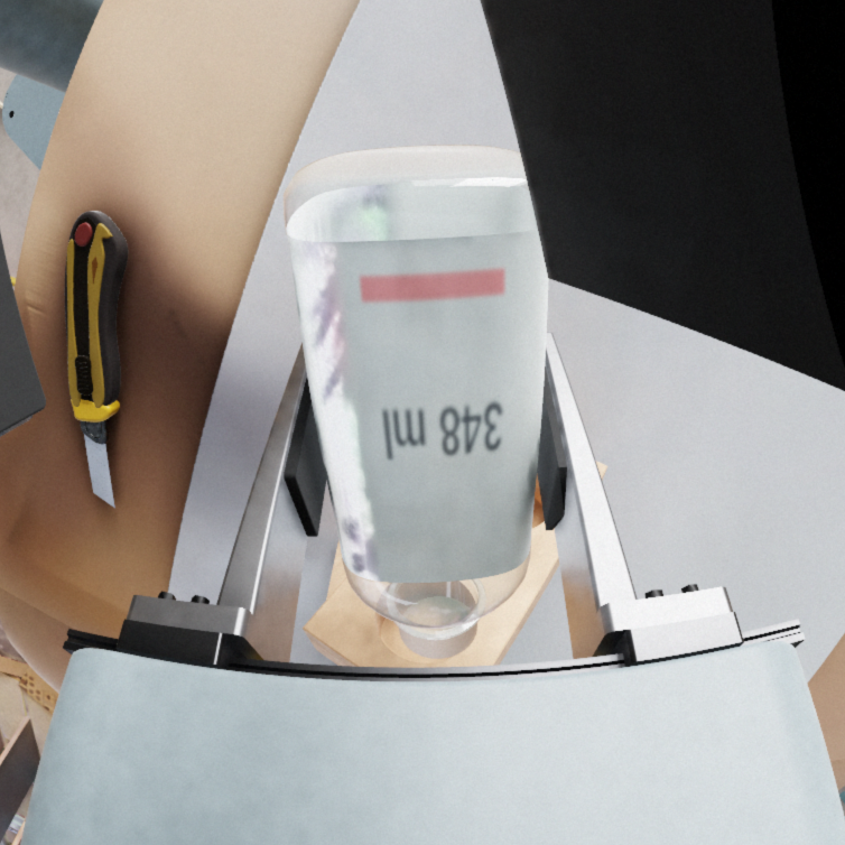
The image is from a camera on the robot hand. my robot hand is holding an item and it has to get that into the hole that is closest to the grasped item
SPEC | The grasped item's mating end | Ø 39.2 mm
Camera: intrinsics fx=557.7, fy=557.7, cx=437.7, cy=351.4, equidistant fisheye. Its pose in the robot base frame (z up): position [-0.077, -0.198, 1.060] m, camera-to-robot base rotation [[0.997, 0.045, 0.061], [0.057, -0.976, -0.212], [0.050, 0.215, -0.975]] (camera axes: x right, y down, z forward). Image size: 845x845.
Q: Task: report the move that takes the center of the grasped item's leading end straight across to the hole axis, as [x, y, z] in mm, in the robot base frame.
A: [-5.1, 3.4, -6.7]
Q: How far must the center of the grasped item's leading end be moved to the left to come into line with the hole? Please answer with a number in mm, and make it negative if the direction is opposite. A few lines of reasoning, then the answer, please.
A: Leading end at [438, 626], hole at [426, 615]
Gap along the axis ≈ 5.7 mm
Pushed straight in, it lands at [438, 630]
Its miss has a component of 11.2 px to the right
Scale that way ≈ 2.32 px/mm
Offset = 11.2 / 2.32 = 4.8 mm
Answer: 4.8
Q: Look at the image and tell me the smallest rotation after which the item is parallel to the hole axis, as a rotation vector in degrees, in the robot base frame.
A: [14, 2, -1]
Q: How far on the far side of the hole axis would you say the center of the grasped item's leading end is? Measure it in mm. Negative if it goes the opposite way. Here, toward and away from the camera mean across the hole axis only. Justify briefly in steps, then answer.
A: Leading end at [438, 626], hole at [426, 615]
Gap along the axis ≈ 5.7 mm
Pushed straight in, it lands at [438, 630]
Its miss has a component of 16.1 px nearer to the camera
Scale that way ≈ 2.09 px/mm
Offset = 16.1 / 2.09 = 7.7 mm
Answer: -7.7
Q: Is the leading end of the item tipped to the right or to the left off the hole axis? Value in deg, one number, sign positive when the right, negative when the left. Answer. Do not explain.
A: 1
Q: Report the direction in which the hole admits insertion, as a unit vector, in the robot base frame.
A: [0.08, -0.87, -0.49]
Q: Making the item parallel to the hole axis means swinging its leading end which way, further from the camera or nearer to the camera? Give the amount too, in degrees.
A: 14° further
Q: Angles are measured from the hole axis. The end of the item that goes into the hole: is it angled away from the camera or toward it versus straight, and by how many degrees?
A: Toward the camera, 14°
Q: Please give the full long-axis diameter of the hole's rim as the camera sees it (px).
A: 103
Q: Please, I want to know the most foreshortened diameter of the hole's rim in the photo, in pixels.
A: 92
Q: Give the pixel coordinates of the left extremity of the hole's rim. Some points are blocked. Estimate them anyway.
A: [374, 616]
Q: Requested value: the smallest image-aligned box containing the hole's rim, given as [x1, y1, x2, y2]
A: [375, 570, 477, 662]
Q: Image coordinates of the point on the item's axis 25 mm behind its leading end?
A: [435, 591]
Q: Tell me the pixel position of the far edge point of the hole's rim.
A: [424, 570]
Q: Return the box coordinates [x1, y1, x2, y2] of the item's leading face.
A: [399, 596, 477, 658]
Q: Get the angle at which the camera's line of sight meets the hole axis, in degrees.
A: 21
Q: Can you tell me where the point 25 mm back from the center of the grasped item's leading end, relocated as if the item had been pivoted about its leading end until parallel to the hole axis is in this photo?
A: [437, 605]
